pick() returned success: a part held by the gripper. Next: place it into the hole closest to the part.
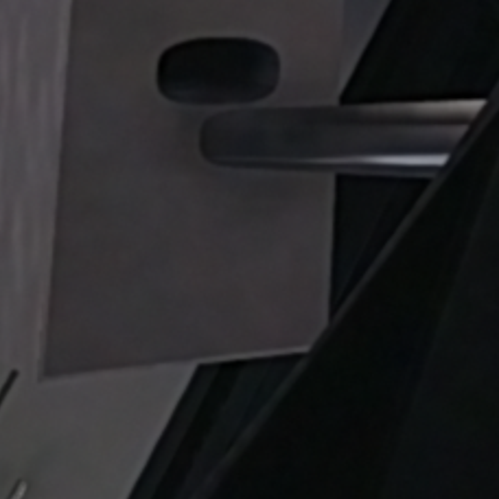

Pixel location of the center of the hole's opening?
[219, 70]
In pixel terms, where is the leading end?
[244, 137]
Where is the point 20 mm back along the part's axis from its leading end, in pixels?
[326, 137]
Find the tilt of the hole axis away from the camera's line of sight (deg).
26
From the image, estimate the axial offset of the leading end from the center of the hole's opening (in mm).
4.0
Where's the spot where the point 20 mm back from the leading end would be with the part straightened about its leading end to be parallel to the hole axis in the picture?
[354, 163]
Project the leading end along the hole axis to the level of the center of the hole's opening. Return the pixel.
[224, 133]
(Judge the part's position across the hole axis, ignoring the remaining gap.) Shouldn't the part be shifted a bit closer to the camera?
Yes
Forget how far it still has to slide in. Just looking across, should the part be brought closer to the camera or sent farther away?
closer
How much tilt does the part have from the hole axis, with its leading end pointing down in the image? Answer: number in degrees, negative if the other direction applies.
5
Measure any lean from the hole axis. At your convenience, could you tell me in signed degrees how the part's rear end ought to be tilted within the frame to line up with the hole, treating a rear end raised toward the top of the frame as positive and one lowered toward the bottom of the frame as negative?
-5°
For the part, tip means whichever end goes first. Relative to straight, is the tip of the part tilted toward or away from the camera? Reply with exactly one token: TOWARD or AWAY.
AWAY
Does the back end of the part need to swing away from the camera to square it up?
Yes
